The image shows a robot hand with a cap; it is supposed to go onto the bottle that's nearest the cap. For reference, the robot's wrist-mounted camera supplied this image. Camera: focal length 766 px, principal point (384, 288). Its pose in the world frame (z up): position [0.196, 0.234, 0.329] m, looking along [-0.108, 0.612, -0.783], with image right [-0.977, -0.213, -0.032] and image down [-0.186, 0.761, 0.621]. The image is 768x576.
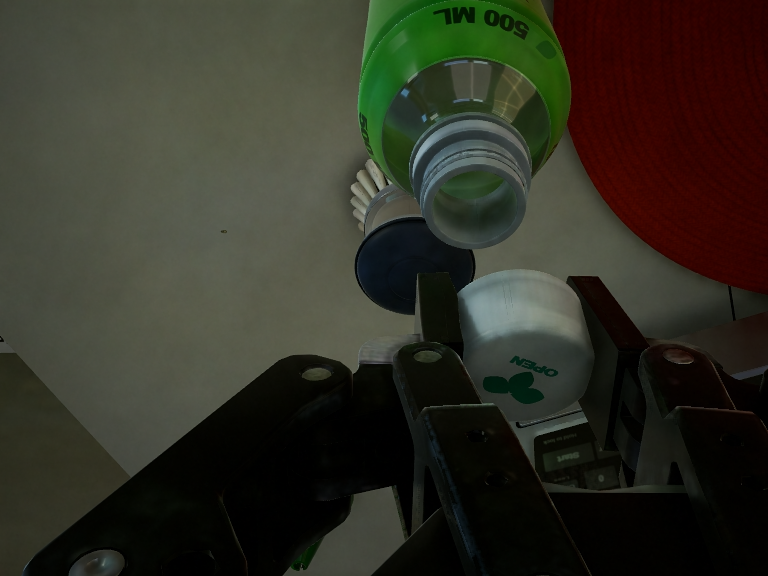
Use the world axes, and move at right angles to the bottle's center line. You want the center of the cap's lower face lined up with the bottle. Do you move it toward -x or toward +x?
+x
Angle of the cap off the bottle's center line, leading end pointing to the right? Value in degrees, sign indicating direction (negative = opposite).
-1
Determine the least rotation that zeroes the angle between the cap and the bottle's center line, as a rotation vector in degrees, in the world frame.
[4, 3, 0]
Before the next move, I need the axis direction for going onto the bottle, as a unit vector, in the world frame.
[0.00, 0.00, -1.00]
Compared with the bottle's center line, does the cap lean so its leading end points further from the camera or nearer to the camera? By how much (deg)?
Nearer, 5 degrees
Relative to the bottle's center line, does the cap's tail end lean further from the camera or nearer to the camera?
Further
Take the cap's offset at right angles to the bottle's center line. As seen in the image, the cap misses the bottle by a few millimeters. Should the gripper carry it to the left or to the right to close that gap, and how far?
To the left, 5.0 mm
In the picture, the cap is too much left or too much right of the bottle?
Too much right
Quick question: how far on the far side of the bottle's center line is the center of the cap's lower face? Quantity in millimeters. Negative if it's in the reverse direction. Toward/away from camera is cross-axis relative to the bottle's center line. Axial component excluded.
6.3
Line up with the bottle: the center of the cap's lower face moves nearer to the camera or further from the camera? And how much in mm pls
Nearer, 6.3 mm
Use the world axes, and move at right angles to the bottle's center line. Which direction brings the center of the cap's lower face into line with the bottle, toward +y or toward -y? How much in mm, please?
-y, 3.8 mm
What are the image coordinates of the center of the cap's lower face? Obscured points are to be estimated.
(511, 318)
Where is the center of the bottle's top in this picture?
(474, 208)
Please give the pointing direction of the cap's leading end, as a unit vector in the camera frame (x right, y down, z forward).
[-0.01, -0.68, 0.73]
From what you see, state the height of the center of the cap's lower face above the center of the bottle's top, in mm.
35.2 mm
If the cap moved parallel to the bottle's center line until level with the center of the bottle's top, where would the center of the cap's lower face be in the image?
(497, 227)
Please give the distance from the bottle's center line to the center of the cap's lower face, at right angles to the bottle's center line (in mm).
8.0 mm
